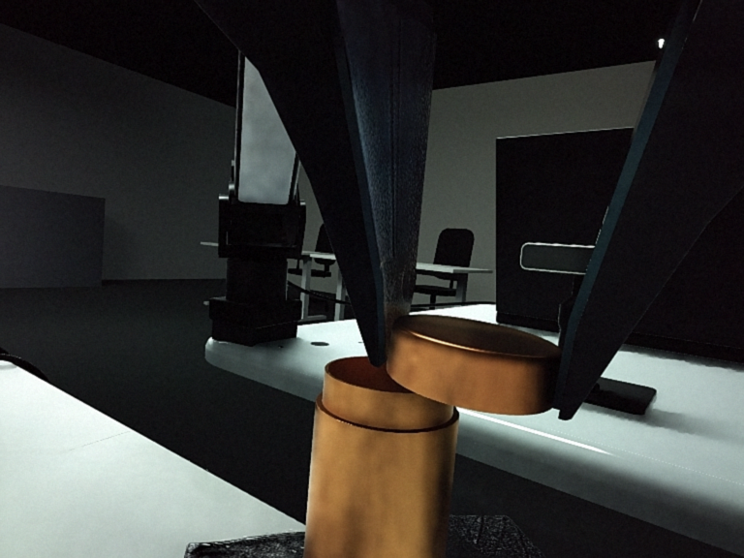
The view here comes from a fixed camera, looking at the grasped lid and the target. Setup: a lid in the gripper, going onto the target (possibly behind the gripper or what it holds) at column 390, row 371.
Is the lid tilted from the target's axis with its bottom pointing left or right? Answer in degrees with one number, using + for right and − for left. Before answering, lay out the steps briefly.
Bottom at [467, 381]
10 mm back along its center line: [476, 333]
If it were straight, that would be at [472, 332]
The difference has a component of 3.5 px right
At about 5.11 px/mm, that's 3.5 / 5.11 = 0.7 mm
Its tail end leans asin(0.7 / 10) = 4° that way, so its bottom points left
Answer: -4

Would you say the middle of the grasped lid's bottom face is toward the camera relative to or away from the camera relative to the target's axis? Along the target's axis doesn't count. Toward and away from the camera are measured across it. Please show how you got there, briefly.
Bottom at [467, 381], target at [390, 371]
Gap along the axis ≈ 3.2 mm
Pushed straight on, it lands at [466, 397]
Its miss has a component of 15.6 px toward the camera
Scale that way ≈ 1.29 px/mm
Offset = 15.6 / 1.29 = 12.1 mm
Answer: Toward

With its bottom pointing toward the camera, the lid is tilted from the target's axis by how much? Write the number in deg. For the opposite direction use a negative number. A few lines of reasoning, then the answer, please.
Bottom at [467, 381]
10 mm back along its center line: [476, 333]
If it were straight, that would be at [472, 332]
The difference has a component of 0.2 px toward the camera
At about 0.94 px/mm, that's 0.2 / 0.94 = 0.2 mm
Its tail end leans asin(0.2 / 10) = 1° that way, so its bottom points away from the camera
Answer: -1
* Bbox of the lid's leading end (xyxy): [385, 356, 554, 416]
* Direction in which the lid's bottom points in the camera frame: [-0.15, 0.98, 0.10]
